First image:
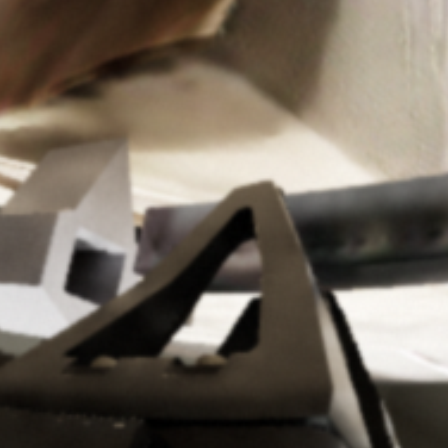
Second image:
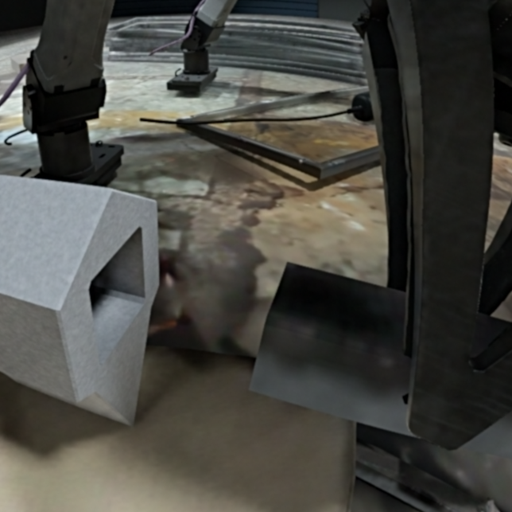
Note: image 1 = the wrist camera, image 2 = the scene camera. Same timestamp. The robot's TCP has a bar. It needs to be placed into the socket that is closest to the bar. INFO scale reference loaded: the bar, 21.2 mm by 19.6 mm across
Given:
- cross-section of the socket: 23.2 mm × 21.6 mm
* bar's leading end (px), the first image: (162, 251)
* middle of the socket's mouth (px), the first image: (96, 270)
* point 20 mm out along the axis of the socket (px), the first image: (144, 270)
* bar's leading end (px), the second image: (269, 325)
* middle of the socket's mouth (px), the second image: (121, 294)
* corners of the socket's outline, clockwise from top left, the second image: (141, 223), (145, 301), (100, 368), (87, 284)
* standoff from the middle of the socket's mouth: 30.5 mm
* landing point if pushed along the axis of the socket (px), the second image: (133, 293)
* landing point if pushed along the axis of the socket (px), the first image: (86, 252)

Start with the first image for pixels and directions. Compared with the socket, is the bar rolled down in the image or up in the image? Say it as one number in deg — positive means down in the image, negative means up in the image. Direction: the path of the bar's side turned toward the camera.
-1

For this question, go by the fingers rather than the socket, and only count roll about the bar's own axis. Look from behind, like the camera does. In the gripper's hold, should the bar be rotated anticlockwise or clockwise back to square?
It should be rotated clockwise by 21 degrees.

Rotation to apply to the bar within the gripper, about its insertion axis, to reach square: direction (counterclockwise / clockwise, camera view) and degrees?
clockwise, 21°

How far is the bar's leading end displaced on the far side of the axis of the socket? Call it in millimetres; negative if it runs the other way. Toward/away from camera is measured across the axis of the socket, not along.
-4.3

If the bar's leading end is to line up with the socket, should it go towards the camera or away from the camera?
away

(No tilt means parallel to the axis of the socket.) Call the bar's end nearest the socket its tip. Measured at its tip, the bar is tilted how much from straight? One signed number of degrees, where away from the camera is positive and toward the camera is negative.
-3°

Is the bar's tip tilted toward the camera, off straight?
Yes.

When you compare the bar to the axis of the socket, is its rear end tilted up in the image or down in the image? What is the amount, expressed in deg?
0°

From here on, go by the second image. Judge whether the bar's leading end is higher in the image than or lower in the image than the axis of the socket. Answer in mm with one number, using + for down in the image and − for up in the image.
-0.9

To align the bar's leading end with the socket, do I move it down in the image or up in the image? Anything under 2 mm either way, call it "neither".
neither

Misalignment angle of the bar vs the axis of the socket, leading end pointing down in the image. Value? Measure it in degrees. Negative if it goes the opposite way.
-3

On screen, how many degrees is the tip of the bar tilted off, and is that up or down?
3°, up
